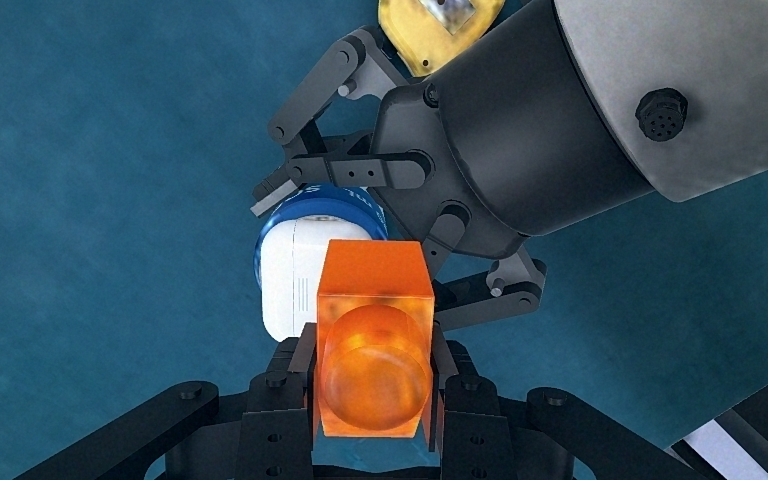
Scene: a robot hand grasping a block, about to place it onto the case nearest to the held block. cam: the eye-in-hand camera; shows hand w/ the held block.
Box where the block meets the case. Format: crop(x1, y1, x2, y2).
crop(160, 90, 550, 480)
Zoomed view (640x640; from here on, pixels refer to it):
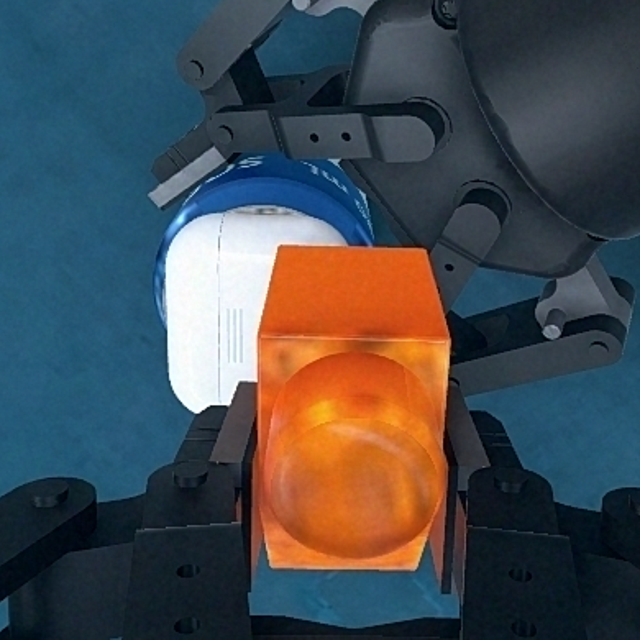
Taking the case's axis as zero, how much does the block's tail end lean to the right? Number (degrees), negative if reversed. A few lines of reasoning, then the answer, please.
Leading end at (348, 383)
50 mm back along its center line: (348, 544)
If it were straight, that would be at (348, 535)
The difference has a component of 1.5 px to the right
At about 6.55 px/mm, that's 1.5 / 6.55 = 0.2 mm
Its tail end leans asin(0.2 / 50) = 0° that way
So: 0
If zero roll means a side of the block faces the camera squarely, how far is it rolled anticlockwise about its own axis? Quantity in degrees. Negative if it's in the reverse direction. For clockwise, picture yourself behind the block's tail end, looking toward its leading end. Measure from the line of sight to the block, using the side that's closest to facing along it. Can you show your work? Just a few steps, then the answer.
Across its leading end, its midline runs from (277, 382) to (418, 385)
Square to the camera, that would run from (277, 384) to (418, 383)
So it's rolled about 2° clockwise
So: -2
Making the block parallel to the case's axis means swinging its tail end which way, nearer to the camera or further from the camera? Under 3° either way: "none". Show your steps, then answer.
If it were straight, the block would be seen about 27° from end-on
It's seen about 29° from end-on
Its tail end leans 29 - 27 = 2° further from the camera, so its leading end points nearer to the camera
So: none
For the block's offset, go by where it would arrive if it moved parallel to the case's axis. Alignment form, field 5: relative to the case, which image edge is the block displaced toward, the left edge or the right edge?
Right edge
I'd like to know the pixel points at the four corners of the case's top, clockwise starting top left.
(181, 251), (330, 257), (325, 416), (185, 412)
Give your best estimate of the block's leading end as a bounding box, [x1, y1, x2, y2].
[277, 243, 427, 507]
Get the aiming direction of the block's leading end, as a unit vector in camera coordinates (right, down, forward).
[-0.02, -0.33, 0.94]
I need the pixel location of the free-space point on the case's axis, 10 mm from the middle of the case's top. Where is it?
(251, 355)
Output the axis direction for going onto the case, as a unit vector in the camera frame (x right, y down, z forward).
[-0.02, -0.30, 0.95]
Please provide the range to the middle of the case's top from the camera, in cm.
19.9 cm
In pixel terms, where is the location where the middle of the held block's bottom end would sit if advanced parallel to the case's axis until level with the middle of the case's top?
(348, 336)
